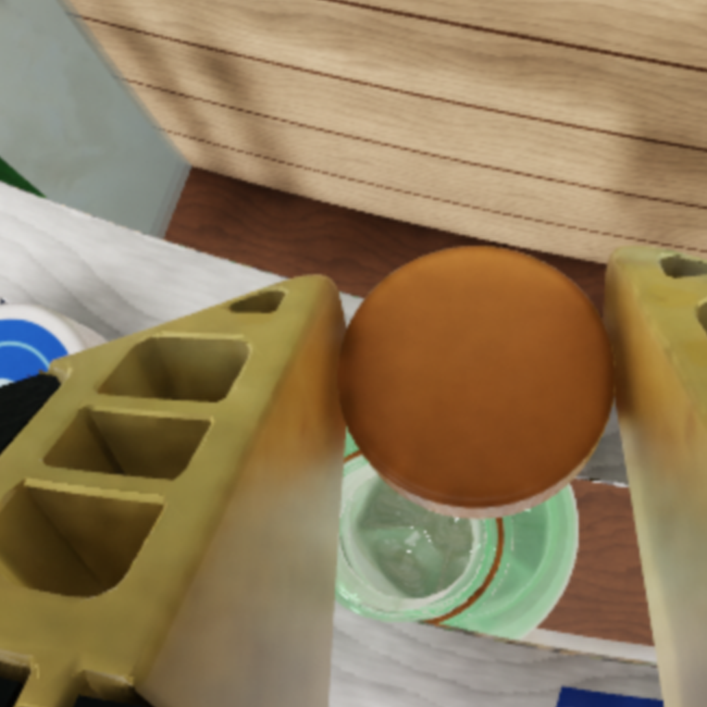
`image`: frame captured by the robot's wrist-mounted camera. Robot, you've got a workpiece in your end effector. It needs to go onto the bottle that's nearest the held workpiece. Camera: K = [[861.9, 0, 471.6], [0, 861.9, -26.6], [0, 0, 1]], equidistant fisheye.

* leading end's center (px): (478, 394)
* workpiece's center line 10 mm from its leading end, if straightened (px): (475, 382)
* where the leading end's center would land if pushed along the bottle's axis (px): (481, 412)
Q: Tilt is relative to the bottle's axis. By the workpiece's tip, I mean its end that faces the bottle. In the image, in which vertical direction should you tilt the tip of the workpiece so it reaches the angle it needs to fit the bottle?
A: Up
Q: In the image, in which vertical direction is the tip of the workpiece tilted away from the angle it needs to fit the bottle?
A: Down
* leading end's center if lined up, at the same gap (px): (371, 542)
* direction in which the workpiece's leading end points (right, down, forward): [0.03, 0.64, 0.77]
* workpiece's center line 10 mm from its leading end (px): (476, 375)
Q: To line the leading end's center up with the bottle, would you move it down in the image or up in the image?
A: down
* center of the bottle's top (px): (392, 536)
